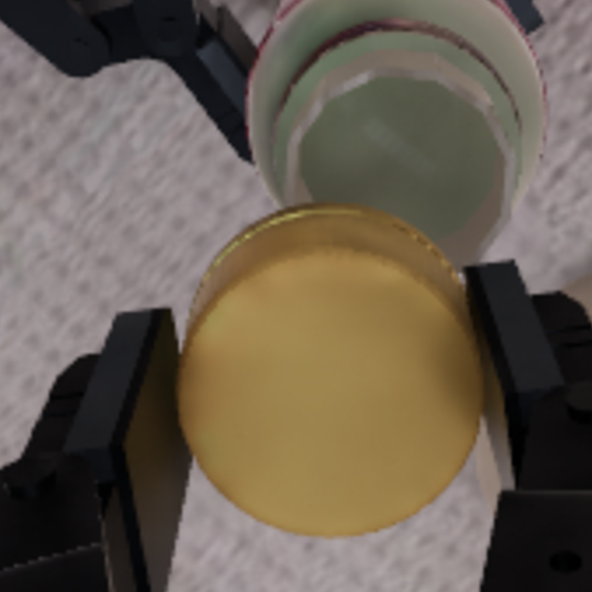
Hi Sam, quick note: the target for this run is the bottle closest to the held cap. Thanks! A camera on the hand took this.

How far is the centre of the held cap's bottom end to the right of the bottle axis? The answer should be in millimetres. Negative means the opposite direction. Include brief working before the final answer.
Leading end at (330, 339), bottle at (399, 181)
Gap along the axis ≈ 11.3 mm
Pushed straight on, it lands at (333, 306)
Its miss has a component of 64.6 px left
Scale that way ≈ 6.82 px/mm
Offset = 64.6 / 6.82 = 9.5 mm
Final answer: -9.5
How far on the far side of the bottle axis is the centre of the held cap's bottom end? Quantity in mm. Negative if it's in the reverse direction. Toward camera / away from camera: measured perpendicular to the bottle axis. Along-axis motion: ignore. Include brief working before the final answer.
Leading end at (330, 339), bottle at (399, 181)
Gap along the axis ≈ 11.3 mm
Pushed straight on, it lands at (333, 306)
Its miss has a component of 126.1 px to the far side
Scale that way ≈ 6.53 px/mm
Offset = 126.1 / 6.53 = 19.3 mm
Final answer: 19.3
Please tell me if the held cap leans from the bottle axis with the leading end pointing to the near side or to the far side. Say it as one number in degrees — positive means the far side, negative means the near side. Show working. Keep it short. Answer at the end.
If it were straight, the held cap would be seen about 25° from end-on
It's seen about 24° from end-on
Its back end leans 25 - 24 = 1° to the near side, so its leading end points to the far side
Final answer: 1
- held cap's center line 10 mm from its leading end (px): (330, 371)
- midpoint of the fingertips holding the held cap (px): (327, 372)
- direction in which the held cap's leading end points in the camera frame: [0.01, -0.14, 0.99]
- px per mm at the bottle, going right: 6.9
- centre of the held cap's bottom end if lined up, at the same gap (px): (401, 207)
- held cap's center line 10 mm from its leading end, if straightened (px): (328, 372)
